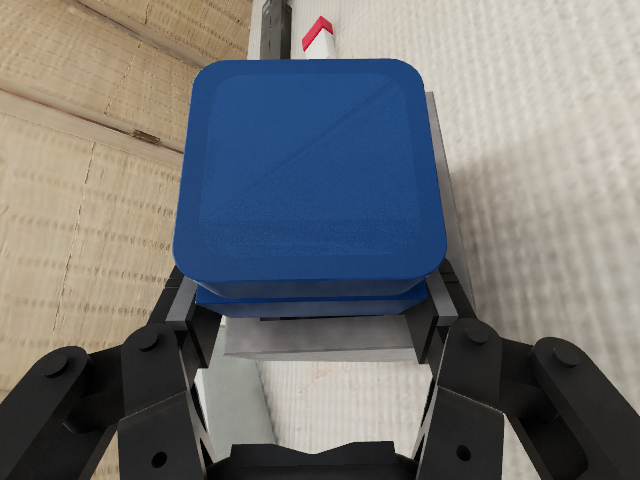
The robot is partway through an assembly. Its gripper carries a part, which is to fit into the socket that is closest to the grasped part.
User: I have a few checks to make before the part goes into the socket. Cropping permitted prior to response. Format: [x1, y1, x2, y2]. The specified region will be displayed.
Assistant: [170, 50, 540, 420]
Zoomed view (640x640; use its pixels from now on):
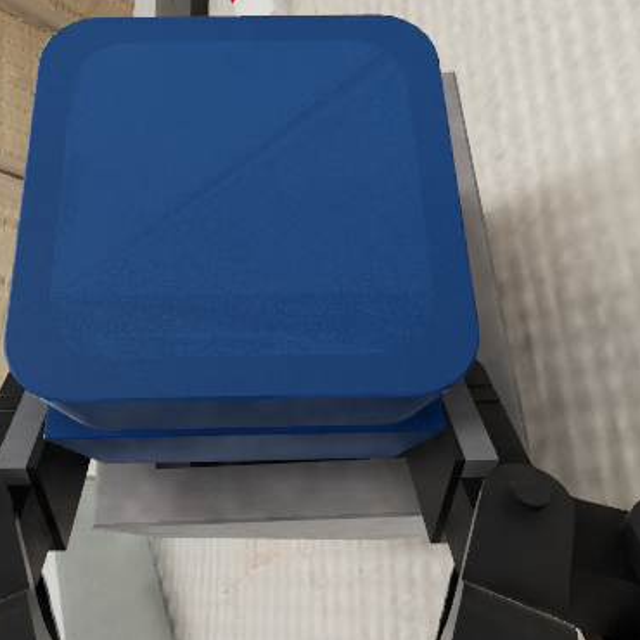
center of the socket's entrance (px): (290,328)
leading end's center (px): (246,323)
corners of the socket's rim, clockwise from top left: (164,224), (409,203), (446,455), (155,469)
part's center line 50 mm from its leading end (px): (241,215)
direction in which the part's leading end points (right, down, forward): [0.00, 0.32, 0.95]
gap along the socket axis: 5.6 mm
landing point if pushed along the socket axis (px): (250,331)
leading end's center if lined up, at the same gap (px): (288,319)
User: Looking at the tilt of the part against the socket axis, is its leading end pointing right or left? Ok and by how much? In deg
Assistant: left, 5.8°
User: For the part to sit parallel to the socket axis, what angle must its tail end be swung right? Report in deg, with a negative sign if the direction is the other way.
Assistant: -5.8
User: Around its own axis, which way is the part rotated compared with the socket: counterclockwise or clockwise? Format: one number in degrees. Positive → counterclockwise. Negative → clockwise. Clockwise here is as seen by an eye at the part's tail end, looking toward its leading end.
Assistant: -0.6
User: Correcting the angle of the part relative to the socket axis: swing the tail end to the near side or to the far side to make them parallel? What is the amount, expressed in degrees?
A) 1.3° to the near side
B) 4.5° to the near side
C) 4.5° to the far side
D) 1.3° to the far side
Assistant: C
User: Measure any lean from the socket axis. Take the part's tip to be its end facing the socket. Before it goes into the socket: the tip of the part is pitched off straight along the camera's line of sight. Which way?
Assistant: Away from the lens
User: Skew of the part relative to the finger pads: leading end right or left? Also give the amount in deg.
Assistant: right, 0.1°
